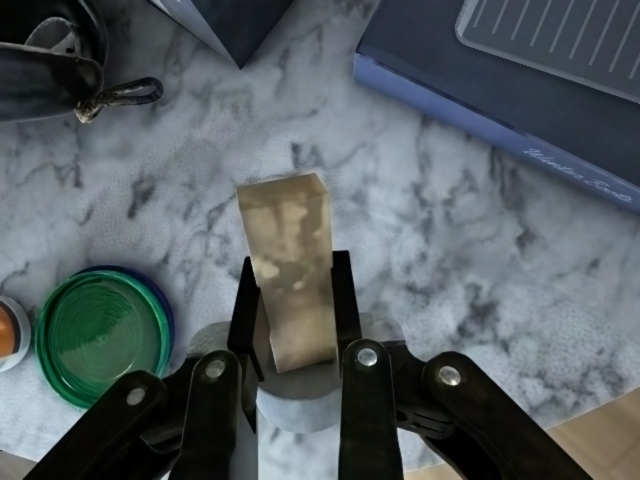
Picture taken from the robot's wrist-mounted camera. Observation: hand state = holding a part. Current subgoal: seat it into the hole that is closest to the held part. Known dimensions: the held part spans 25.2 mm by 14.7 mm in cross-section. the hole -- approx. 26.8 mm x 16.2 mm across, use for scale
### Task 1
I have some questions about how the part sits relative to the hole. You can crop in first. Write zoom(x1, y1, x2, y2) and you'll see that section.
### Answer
zoom(130, 130, 430, 430)
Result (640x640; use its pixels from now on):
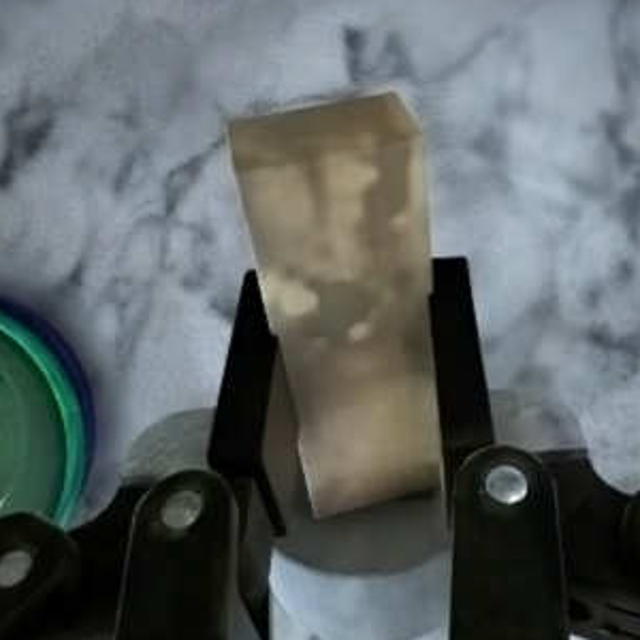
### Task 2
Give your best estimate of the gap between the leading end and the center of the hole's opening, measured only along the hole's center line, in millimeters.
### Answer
1.8 mm
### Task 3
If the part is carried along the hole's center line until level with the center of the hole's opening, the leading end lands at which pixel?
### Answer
x=373, y=477
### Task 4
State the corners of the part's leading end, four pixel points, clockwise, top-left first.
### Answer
x=303, y=458, x=423, y=426, x=446, y=484, x=315, y=521
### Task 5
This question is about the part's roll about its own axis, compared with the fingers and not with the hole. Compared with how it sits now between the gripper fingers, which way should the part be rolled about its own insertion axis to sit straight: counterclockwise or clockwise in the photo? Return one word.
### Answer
clockwise
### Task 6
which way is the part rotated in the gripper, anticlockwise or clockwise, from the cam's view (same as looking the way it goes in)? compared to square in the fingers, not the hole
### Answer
anticlockwise
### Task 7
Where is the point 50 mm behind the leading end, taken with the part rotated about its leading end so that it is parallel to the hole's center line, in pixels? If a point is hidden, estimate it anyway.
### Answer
x=336, y=255
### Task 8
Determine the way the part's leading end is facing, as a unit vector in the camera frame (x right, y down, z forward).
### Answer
[0.07, 0.81, 0.59]
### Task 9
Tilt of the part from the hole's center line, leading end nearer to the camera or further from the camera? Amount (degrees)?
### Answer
Further, 5°
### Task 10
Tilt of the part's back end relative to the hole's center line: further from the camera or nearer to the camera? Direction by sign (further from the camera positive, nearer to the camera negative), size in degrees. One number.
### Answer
-5
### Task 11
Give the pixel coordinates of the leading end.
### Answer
x=372, y=471
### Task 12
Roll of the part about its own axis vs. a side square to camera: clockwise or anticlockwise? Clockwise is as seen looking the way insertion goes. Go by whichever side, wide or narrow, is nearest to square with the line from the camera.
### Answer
Anticlockwise
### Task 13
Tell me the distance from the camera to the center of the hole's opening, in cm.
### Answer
15.6 cm
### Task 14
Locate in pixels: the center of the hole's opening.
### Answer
x=368, y=467
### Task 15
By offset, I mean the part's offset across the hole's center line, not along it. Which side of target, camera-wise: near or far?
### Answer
Near.
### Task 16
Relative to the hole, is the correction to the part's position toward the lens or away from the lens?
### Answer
Away from the lens
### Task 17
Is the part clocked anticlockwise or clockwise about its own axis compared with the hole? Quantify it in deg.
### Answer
Anticlockwise, 19°
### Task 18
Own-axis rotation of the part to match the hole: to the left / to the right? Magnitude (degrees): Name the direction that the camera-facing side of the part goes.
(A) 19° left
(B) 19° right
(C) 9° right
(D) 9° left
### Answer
A
